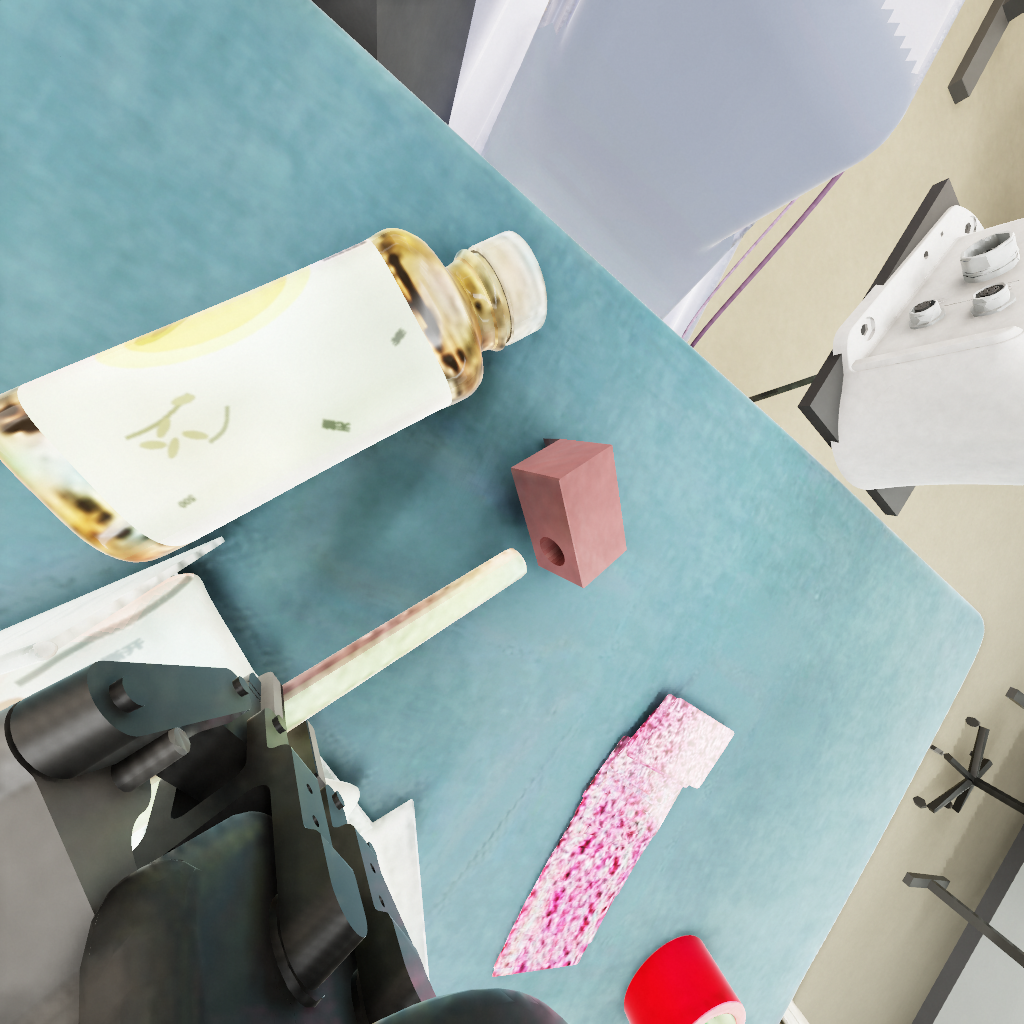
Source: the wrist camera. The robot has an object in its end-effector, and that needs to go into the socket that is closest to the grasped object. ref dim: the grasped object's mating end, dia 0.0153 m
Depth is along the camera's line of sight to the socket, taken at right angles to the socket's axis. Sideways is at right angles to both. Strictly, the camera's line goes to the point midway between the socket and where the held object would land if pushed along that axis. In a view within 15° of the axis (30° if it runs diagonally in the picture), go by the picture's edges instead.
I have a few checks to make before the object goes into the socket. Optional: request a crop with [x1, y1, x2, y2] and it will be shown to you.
[390, 480, 590, 680]
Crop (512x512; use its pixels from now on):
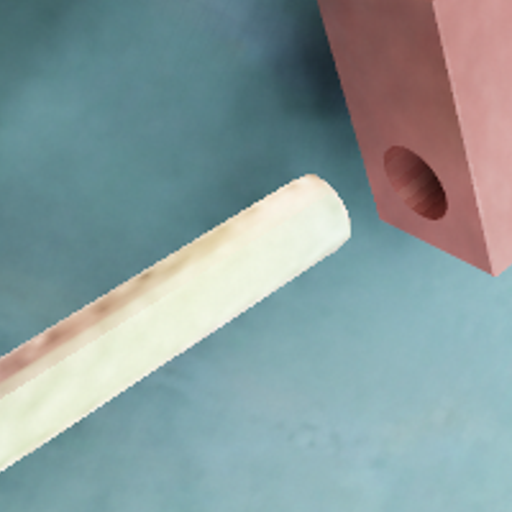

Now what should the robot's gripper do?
Swing the object's rear end 4° down in the image and 5° toward the camera, pivoting on its leading end. Shift the object 6.5 mm down in the image. Then guide it straight in.

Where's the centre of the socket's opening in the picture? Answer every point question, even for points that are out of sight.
(414,183)

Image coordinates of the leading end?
(331,204)

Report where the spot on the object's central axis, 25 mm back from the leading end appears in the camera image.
(222,273)

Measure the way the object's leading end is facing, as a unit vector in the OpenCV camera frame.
[0.80, -0.46, 0.38]

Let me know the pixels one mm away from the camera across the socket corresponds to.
2.4

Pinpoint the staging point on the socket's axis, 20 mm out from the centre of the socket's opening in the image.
(342,239)

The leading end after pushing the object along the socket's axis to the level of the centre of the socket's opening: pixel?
(395,156)
